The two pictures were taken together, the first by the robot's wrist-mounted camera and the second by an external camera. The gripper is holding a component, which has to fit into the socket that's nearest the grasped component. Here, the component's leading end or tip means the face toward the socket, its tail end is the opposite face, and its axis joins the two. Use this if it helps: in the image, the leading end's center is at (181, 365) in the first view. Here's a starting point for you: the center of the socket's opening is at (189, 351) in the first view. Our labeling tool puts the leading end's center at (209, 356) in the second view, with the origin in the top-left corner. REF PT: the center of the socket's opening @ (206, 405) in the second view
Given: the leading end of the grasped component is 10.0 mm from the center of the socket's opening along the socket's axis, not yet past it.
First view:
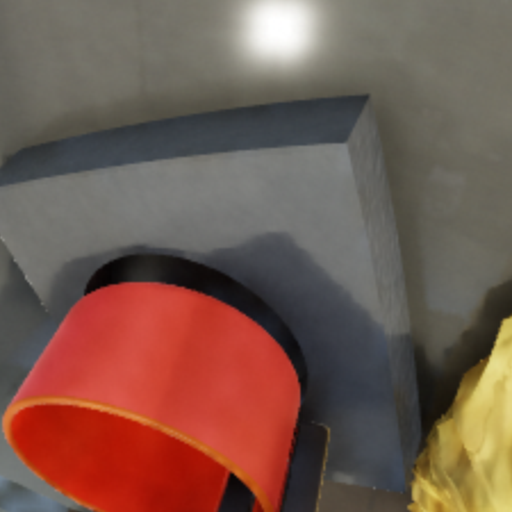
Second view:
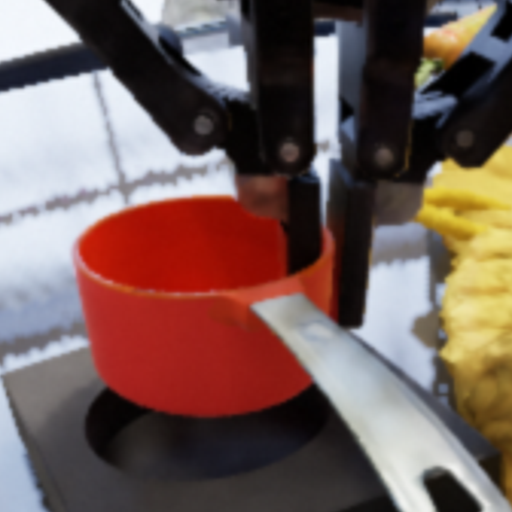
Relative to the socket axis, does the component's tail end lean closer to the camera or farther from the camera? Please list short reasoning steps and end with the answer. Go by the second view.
If it were straight, the component would be seen about 62° from end-on
It's seen about 60° from end-on
Its tail end leans 62 - 60 = 2° closer to the camera, so its leading end points farther from the camera
So: closer
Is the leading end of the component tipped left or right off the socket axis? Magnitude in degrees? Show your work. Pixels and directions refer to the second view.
Leading end at (209, 356)
30 mm back along its center line: (202, 248)
If it were straight, that would be at (189, 247)
The difference has a component of 12.6 px right
At about 4.17 px/mm, that's 12.6 / 4.17 = 3.0 mm
Its tail end leans asin(3.0 / 30) = 6° that way, so its leading end points left
So: 6° left
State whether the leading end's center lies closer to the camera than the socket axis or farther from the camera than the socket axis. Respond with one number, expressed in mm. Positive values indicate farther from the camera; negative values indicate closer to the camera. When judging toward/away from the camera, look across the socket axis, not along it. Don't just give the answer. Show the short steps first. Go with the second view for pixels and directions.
The second view: leading end at (209, 356), socket at (206, 405)
The first view: leading end at (181, 365), socket at (189, 351)
Let g be the gap along the axis, d the offset away from the second view's camera, and s the offset to the right in the second view
s ≈ 3.0 mm
In the second view it looks 12.2 mm out along the axis: 0.86 g + 0.51 d = 12.2
In the first view it looks 3.9 mm out along the axis: 0.82 g - 0.53 d - 0.21 s = 3.9
Solving: g = 10.0 mm, d = 7.0 mm
So: 7.0
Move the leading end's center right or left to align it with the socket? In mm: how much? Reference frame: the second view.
3.0 mm left
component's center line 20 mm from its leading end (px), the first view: (152, 435)
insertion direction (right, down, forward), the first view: [0.41, -0.75, 0.53]
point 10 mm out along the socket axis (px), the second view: (200, 371)
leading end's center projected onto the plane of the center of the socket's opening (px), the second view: (215, 390)
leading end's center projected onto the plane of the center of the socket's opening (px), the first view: (198, 336)
